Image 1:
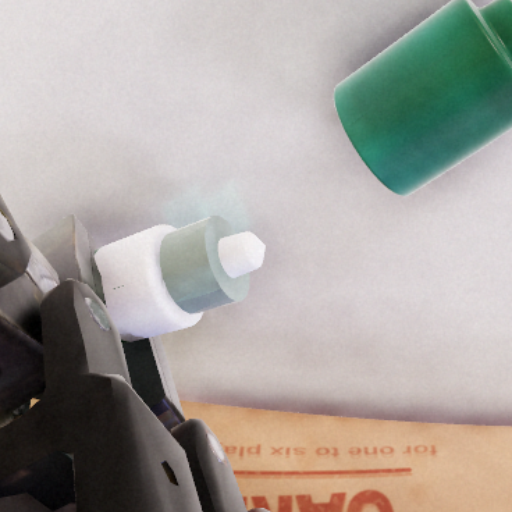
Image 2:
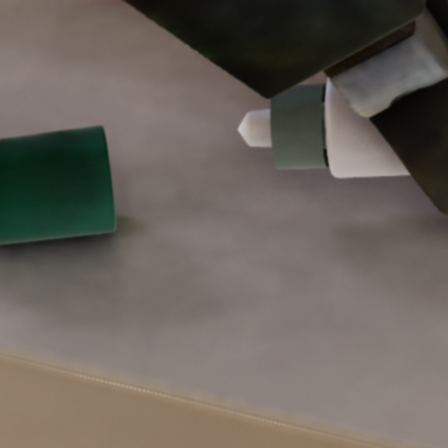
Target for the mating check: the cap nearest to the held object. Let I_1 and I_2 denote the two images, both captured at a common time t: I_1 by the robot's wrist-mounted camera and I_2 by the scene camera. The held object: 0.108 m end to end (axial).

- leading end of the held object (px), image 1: [265, 245]
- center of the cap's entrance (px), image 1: [372, 140]
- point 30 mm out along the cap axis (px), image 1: [228, 234]
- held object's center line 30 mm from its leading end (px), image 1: [116, 294]
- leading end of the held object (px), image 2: [237, 129]
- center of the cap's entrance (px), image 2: [109, 178]
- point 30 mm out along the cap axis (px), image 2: [282, 157]
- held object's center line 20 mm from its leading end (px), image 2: [354, 124]
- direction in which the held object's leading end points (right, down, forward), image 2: [-0.97, 0.03, 0.24]
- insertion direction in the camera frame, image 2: [-0.99, 0.12, -0.01]
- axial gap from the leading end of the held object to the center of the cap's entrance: 22.9 mm
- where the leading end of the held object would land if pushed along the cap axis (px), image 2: [105, 145]
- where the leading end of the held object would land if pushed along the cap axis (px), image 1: [384, 172]
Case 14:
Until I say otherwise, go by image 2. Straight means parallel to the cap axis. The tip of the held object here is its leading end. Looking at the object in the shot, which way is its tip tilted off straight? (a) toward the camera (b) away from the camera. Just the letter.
b
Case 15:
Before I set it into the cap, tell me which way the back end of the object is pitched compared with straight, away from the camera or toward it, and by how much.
Toward the camera by 14°
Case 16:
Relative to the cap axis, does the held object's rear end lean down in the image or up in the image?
down
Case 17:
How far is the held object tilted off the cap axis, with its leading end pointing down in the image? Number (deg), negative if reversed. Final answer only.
-5
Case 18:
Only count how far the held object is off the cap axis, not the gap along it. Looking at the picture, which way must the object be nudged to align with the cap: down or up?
Down
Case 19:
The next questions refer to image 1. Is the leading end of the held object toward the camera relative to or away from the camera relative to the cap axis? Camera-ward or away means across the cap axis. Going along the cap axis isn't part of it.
toward
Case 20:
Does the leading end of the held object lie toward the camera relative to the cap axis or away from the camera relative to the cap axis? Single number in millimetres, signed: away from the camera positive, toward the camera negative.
-3.4
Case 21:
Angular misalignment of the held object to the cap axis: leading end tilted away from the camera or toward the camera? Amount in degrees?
away, 9°
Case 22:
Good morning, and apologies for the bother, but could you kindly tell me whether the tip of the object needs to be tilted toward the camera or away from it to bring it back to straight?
Toward
